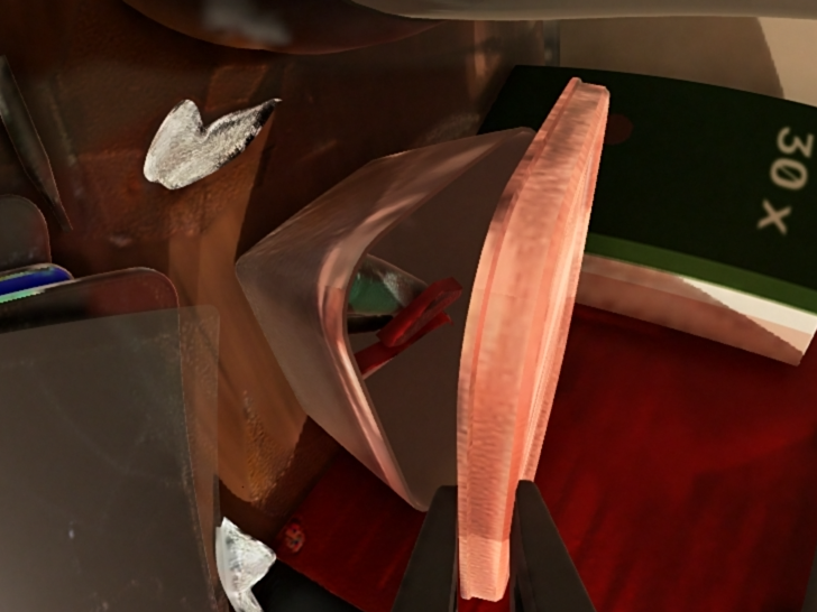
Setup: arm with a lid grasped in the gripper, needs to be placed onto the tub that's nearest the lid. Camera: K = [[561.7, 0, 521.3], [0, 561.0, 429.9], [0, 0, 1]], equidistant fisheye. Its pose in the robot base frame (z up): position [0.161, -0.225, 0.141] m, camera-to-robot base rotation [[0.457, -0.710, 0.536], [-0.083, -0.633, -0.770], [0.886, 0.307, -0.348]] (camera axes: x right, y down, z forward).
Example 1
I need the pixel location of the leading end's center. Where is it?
[522, 330]

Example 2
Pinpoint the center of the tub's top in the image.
[481, 319]

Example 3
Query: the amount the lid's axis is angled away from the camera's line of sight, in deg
84°

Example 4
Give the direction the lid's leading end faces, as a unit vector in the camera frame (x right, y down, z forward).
[-0.97, -0.21, 0.07]

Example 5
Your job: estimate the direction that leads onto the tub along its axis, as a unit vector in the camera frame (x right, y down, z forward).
[-0.89, -0.31, 0.35]

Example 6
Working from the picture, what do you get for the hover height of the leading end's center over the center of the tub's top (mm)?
26 mm

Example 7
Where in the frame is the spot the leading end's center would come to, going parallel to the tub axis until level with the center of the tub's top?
[432, 306]

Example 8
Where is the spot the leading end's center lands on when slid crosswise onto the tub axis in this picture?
[560, 340]

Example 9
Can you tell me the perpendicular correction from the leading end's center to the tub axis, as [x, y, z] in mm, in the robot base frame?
[19.8, -19.7, 0.0]

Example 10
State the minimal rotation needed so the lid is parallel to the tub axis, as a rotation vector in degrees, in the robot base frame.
[-9, -15, 0]

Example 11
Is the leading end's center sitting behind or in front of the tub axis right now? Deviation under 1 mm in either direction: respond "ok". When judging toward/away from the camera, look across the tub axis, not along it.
In front

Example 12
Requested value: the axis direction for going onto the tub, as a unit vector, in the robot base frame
[0.00, 0.00, -1.00]

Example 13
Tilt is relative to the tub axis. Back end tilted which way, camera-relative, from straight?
Away from the camera.

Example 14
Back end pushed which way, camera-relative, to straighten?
Toward the camera.

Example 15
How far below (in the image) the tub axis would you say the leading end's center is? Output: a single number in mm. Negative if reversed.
0

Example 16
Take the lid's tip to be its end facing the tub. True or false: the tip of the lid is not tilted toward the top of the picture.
True

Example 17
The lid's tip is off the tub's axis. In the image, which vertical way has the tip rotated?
Down

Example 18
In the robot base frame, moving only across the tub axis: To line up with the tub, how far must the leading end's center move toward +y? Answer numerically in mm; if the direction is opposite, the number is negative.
-20

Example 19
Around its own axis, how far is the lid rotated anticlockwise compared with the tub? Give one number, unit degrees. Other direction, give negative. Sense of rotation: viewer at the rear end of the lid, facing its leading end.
-3
